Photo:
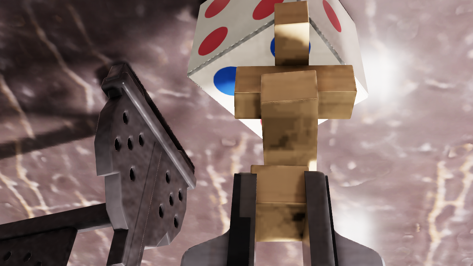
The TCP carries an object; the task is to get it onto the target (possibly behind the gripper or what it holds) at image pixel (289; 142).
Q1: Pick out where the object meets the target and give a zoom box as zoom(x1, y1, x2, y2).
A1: zoom(180, 40, 400, 260)
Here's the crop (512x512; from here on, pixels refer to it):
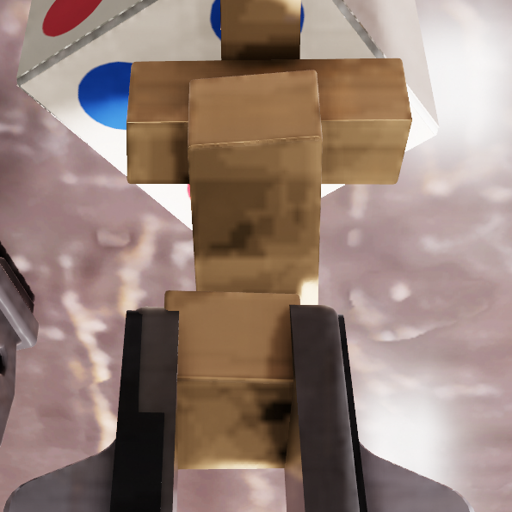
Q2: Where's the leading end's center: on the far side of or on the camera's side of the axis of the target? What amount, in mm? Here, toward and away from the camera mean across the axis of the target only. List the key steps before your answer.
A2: Leading end at (234, 336), target at (255, 237)
Gap along the axis ≈ 13.6 mm
Pushed straight on, it lands at (233, 263)
Its miss has a component of 25.8 px away from the camera
Scale that way ≈ 4.85 px/mm
Offset = 25.8 / 4.85 = 5.3 mm
Answer: Far side, 5.3 mm
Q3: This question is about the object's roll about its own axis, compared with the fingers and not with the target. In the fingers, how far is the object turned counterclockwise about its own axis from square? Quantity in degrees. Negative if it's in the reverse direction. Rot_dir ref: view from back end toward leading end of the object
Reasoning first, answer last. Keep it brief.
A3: Across its leading end, its midline runs from (169, 337) to (299, 335)
Square in the fingers, that would run from (169, 335) to (298, 337)
So it's rolled about 3° counterclockwise
Answer: +3
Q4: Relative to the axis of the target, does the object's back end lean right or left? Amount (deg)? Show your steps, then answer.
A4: Leading end at (234, 336)
10 mm back along its center line: (235, 395)
If it were straight, that would be at (234, 395)
The difference has a component of 0.7 px right
At about 7.69 px/mm, that's 0.7 / 7.69 = 0.1 mm
Its back end leans asin(0.1 / 10) = 1° that way, so its leading end points left
Answer: Right, 1°
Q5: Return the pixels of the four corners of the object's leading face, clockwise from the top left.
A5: (164, 289), (299, 285), (298, 381), (174, 383)
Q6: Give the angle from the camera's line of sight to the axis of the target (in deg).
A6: 46°
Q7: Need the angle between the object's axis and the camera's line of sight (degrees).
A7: 50°
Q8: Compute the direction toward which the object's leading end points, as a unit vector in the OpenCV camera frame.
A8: [0.04, -0.71, 0.71]
